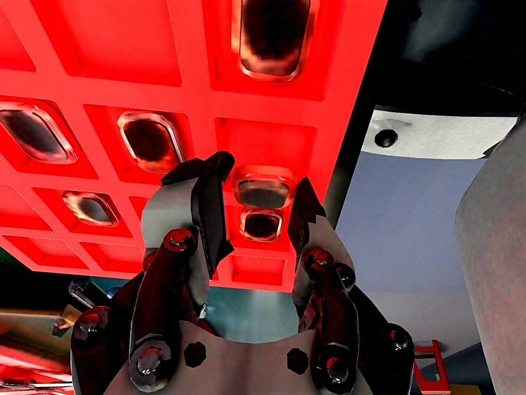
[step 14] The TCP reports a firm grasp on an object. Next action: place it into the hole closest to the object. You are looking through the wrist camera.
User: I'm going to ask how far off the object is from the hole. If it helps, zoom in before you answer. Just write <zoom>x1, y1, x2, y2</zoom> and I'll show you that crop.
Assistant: <zoom>180, 50, 380, 250</zoom>
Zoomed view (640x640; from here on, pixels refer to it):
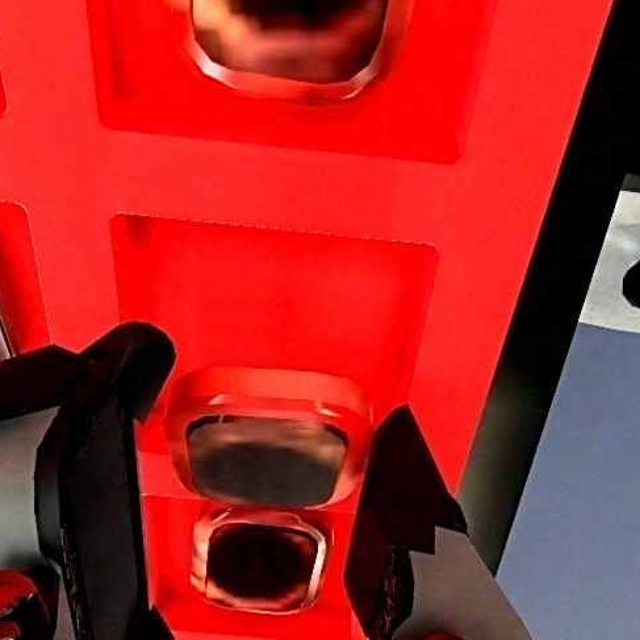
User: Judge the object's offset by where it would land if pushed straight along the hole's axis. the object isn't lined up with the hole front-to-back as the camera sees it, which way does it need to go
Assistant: forward, toward the camera
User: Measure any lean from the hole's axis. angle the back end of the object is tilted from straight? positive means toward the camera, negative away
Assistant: -19°
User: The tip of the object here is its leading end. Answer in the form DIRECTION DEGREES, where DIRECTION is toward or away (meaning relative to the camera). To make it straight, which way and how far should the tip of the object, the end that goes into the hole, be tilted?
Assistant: away 19
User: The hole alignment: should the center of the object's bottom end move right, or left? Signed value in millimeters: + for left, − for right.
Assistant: 0.8
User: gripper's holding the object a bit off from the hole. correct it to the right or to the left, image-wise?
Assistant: to the left
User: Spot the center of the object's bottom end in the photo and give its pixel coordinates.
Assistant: (268, 419)
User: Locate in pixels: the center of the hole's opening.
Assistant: (268, 362)
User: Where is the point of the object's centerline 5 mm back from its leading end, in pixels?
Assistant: (266, 445)
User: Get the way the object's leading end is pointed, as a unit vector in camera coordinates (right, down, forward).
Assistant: [0.06, -0.91, 0.41]
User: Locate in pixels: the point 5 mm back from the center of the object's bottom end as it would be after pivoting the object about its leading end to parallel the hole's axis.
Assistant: (267, 439)
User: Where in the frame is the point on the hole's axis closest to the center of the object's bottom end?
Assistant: (265, 405)
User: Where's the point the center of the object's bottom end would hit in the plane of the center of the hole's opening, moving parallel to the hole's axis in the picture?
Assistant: (271, 376)
